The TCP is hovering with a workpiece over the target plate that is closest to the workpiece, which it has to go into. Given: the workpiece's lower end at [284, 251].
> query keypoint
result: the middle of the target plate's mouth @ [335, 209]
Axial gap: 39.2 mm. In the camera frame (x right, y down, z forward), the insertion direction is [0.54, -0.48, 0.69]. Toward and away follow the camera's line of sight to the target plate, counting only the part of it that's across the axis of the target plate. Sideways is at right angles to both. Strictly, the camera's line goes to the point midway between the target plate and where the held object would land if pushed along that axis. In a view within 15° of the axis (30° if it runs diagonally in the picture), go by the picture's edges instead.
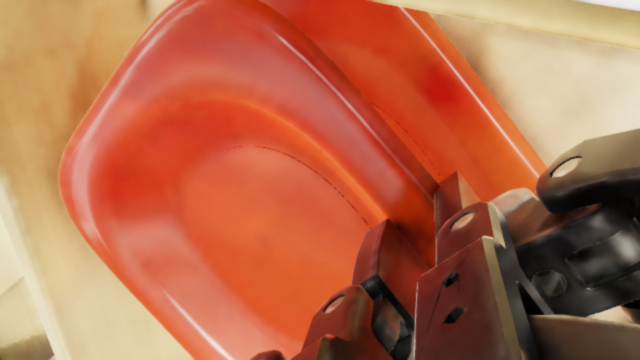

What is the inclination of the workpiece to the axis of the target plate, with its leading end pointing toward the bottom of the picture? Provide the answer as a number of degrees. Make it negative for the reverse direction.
-4

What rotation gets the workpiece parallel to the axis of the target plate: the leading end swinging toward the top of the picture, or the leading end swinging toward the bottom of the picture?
Down

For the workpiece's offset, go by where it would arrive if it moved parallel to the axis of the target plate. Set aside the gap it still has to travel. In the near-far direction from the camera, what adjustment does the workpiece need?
Move it farther from the camera.

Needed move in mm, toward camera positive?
-10.0 mm

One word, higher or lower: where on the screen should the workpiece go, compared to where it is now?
lower

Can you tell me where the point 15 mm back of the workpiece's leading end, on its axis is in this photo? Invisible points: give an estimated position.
[259, 281]

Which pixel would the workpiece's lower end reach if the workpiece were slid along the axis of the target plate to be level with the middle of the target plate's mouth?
[345, 193]
